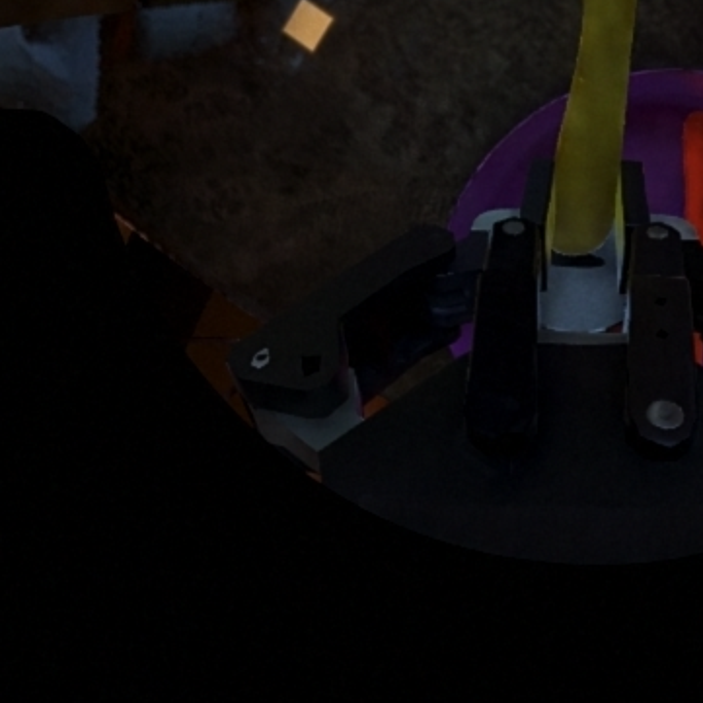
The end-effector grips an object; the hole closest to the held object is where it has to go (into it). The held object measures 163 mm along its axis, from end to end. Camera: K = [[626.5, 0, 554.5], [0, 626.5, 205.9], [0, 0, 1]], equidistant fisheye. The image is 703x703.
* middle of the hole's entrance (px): (570, 259)
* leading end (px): (574, 253)
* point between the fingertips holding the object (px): (583, 190)
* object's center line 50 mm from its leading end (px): (586, 135)
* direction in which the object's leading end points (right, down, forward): [-0.05, 0.71, 0.71]
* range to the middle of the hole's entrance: 21.0 cm
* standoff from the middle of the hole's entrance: 3.1 mm
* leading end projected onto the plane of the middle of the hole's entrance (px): (572, 259)
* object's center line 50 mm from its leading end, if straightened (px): (606, 138)
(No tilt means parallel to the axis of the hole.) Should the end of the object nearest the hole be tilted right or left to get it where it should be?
left
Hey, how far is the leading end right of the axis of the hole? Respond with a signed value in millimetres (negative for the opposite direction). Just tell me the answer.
0.6
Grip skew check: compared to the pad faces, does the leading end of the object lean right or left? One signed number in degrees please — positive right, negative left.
-3
